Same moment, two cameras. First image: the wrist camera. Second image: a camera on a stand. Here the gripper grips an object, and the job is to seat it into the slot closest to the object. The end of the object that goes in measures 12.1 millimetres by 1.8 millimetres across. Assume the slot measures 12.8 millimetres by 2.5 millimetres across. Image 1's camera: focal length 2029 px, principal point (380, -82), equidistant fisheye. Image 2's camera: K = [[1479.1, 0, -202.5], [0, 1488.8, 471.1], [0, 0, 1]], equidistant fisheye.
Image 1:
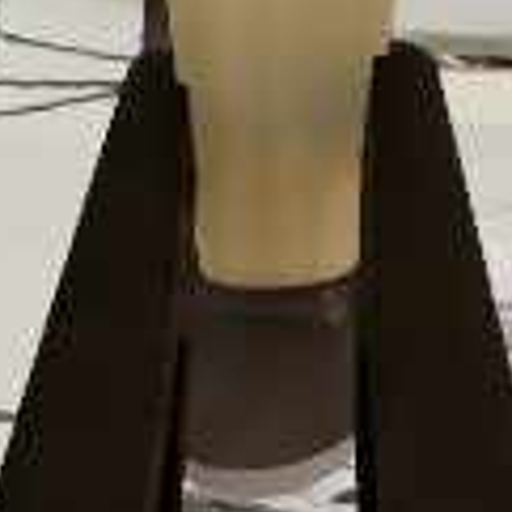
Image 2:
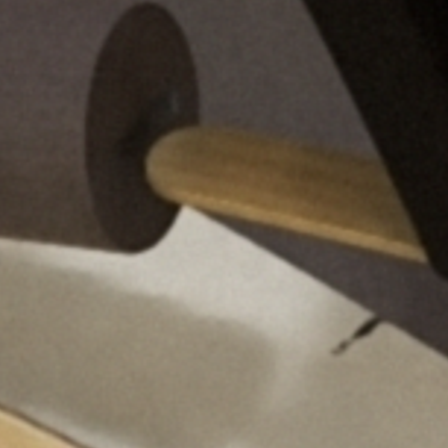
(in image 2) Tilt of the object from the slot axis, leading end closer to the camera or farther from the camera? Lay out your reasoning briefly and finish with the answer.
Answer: Leading end at (151, 153)
20 mm back along its center line: (329, 192)
If it were straight, that would be at (328, 172)
The difference has a component of 4.0 px farther from the camera
At about 3.37 px/mm, that's 4.0 / 3.37 = 1.2 mm
Its back end leans asin(1.2 / 20) = 3° that way, so its leading end points closer to the camera
Final answer: closer
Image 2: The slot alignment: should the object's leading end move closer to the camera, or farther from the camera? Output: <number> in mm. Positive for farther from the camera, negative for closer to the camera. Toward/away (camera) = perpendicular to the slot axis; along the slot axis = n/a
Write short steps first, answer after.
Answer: Leading end at (151, 153), slot at (146, 128)
Gap along the axis ≈ 1.5 mm
Pushed straight in, it lands at (139, 152)
Its miss has a component of 5.6 px closer to the camera
Scale that way ≈ 4.28 px/mm
Offset = 5.6 / 4.28 = 1.3 mm
Final answer: 1.3
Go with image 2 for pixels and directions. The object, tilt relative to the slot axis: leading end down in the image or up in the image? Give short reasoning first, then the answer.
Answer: Leading end at (151, 153)
20 mm back along its center line: (329, 192)
If it were straight, that would be at (328, 172)
The difference has a component of 20.1 px down in the image
At about 10.06 px/mm, that's 20.1 / 10.06 = 2.0 mm
Its back end leans asin(2.0 / 20) = 6° that way, so its leading end points up in the image
Final answer: up
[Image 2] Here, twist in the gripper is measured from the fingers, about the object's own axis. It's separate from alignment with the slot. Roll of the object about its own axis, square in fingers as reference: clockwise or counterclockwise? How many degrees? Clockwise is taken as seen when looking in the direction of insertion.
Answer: 6 degrees counterclockwise
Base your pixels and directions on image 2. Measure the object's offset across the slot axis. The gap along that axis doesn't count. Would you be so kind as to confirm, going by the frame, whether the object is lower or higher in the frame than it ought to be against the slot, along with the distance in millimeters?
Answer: Lower, 2.6 mm
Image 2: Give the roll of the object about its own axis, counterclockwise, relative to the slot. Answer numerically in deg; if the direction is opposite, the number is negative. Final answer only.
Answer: 7
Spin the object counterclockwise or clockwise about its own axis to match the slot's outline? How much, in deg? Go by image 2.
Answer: 7 degrees clockwise
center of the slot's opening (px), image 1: (246, 299)
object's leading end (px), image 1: (278, 277)
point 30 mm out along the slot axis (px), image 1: (238, 233)
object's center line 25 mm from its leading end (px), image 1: (279, 176)
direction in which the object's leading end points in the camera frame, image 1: [-0.05, 0.43, 0.90]
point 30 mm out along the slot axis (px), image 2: (414, 155)
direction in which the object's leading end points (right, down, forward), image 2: [-0.79, -0.28, 0.55]
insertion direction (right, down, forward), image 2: [-0.76, -0.19, 0.62]
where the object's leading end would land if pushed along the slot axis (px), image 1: (278, 280)
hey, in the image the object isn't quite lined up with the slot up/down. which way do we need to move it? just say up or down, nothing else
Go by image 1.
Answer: down
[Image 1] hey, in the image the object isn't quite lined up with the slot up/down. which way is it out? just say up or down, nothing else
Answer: up
